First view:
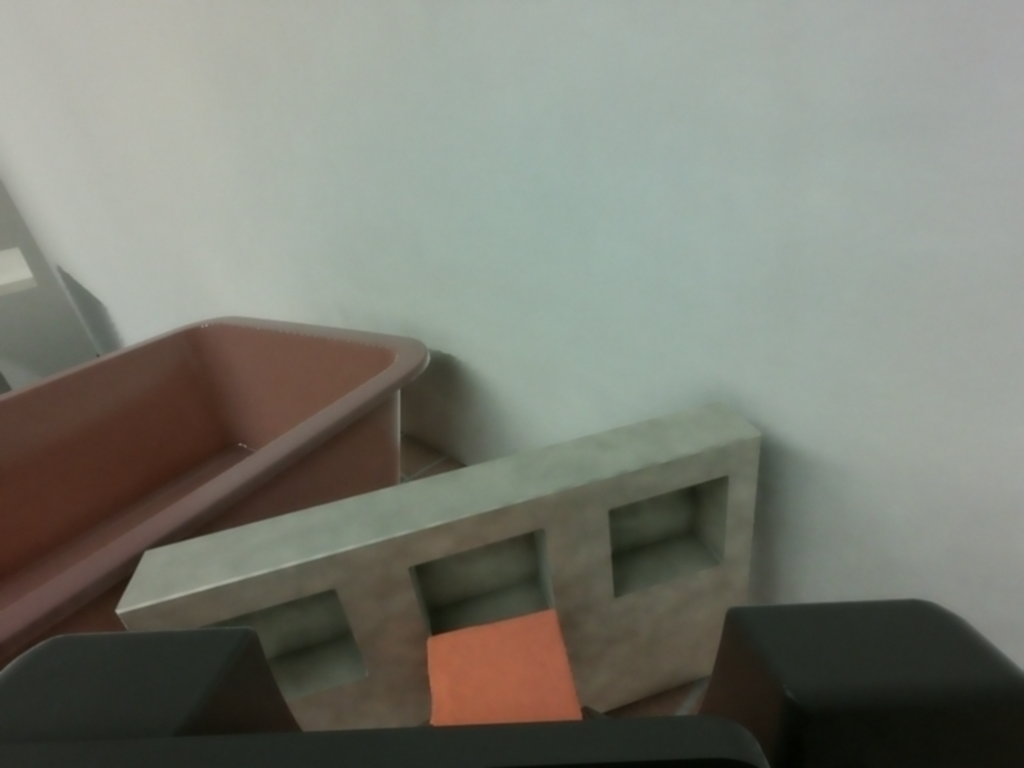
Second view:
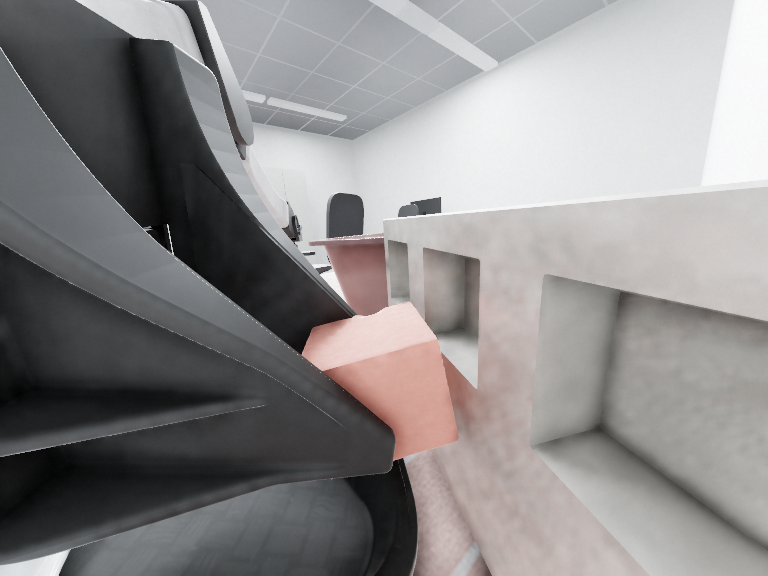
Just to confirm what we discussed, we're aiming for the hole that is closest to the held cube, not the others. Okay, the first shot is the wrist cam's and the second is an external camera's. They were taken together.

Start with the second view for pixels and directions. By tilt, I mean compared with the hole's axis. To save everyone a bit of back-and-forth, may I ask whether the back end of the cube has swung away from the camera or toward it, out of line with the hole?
Away

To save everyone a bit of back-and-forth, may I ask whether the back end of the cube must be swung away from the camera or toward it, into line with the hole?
Toward

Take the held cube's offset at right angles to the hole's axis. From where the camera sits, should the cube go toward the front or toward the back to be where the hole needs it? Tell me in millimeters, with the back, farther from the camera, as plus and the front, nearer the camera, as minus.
-7.9 mm

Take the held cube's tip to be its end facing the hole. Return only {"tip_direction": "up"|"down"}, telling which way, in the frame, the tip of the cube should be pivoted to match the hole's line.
{"tip_direction": "down"}

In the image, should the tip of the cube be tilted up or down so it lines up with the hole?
down

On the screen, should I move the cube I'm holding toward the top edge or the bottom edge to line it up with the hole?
top
